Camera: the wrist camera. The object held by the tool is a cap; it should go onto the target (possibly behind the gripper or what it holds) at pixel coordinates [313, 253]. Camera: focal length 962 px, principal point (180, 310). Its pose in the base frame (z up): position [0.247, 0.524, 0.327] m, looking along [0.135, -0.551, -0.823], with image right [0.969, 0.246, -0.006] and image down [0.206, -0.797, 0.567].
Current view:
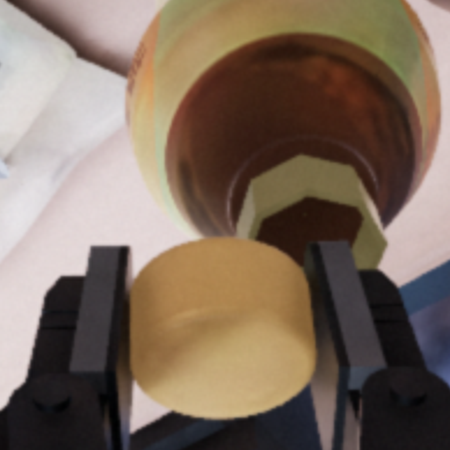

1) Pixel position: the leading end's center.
(218, 294)
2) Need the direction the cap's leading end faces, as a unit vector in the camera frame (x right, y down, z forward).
[-0.02, -0.78, 0.63]
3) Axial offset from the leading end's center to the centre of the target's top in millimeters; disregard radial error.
5 mm
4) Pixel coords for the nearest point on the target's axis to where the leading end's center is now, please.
(316, 269)
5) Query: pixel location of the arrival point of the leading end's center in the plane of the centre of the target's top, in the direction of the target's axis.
(218, 278)
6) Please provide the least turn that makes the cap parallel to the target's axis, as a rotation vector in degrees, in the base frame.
[-15, -5, 0]
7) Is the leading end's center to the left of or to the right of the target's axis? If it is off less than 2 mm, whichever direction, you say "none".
left
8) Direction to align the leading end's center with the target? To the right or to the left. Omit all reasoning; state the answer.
right
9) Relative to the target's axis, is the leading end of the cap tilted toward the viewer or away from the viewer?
toward
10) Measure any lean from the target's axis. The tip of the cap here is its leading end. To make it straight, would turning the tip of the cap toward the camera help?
No
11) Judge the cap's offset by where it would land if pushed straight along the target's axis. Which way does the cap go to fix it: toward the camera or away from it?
Toward the camera, 3 mm.
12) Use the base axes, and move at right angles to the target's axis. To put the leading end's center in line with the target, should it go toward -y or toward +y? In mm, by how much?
9 mm +y
